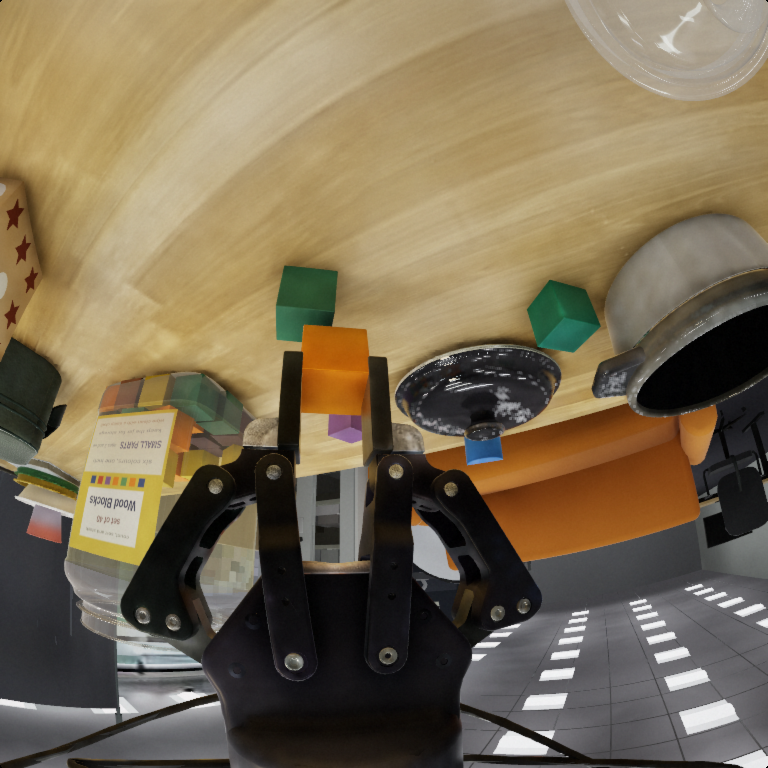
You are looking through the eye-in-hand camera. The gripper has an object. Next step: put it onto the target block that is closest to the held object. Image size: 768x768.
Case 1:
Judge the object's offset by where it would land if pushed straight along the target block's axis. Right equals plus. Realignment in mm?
-13.6 mm
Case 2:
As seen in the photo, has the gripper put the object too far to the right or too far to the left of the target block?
It has put it too far to the right.
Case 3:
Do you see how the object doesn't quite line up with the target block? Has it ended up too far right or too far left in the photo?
It's ended up too far right.
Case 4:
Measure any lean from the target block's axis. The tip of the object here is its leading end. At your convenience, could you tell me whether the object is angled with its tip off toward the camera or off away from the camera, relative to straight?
Away
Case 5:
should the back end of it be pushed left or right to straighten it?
left
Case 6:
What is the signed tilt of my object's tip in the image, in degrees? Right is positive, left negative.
-1.8°
